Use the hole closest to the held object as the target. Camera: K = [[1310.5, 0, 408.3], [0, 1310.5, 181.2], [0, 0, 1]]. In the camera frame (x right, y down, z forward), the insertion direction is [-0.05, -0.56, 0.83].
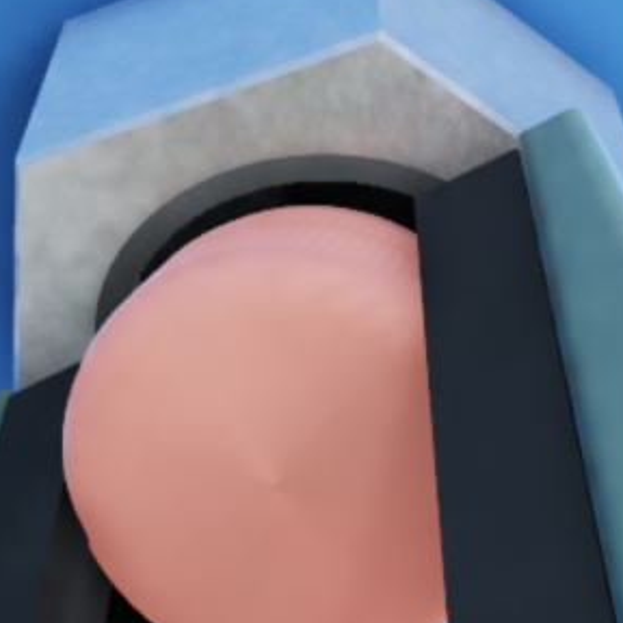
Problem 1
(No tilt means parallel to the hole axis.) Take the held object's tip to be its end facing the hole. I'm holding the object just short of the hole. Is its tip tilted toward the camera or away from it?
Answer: Away from the camera.
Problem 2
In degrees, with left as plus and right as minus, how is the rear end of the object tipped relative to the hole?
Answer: +11°
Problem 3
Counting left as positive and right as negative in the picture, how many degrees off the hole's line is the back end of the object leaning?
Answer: 11°
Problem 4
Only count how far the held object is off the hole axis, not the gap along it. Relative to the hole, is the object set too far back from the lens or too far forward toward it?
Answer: Too far forward toward the lens, 2 mm.
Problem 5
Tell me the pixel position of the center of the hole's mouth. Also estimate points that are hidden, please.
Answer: (325, 344)
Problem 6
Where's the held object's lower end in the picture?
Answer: (324, 389)
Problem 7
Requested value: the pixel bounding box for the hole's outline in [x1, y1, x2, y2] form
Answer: [125, 182, 521, 482]
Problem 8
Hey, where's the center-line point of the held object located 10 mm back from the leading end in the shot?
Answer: (293, 451)
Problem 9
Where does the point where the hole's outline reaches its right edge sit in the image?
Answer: (520, 343)
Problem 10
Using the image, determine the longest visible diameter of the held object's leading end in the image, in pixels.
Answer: 391 px
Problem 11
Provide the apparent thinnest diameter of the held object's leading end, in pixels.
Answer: 357 px
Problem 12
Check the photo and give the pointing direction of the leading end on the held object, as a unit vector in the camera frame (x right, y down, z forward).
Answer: [0.13, -0.24, 0.96]
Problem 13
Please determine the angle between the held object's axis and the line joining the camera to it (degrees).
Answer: 25°
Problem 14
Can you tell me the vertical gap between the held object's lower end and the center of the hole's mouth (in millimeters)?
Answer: 7 mm
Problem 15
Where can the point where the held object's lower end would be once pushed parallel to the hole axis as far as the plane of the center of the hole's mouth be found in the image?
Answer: (324, 323)
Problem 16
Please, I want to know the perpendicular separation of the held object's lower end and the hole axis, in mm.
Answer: 2 mm
